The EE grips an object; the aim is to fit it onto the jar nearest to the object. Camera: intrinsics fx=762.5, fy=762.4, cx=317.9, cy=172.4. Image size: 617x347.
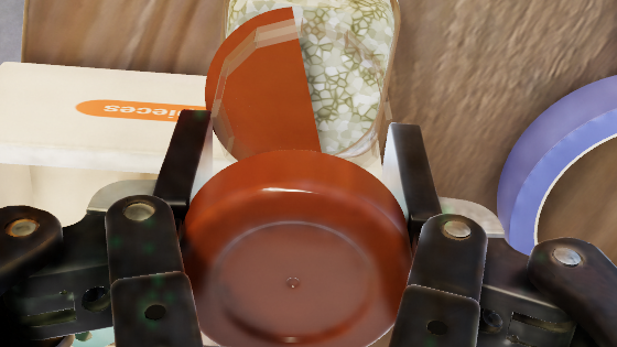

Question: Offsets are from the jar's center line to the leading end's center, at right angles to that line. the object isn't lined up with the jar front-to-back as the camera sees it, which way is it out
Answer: back, away from the camera
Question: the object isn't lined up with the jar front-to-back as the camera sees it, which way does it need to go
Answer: forward, toward the camera
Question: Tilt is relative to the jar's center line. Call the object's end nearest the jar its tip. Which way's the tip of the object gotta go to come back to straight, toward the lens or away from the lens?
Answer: Away
